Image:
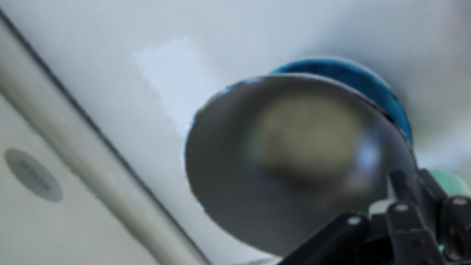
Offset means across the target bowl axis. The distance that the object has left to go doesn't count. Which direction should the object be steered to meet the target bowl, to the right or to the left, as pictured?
It should be steered to the right.

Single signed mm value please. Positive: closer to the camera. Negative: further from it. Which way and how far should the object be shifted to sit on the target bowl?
-2.4

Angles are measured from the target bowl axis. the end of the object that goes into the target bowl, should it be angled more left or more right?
right

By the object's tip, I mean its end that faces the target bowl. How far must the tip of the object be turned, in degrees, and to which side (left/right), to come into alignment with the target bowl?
2 degrees, right
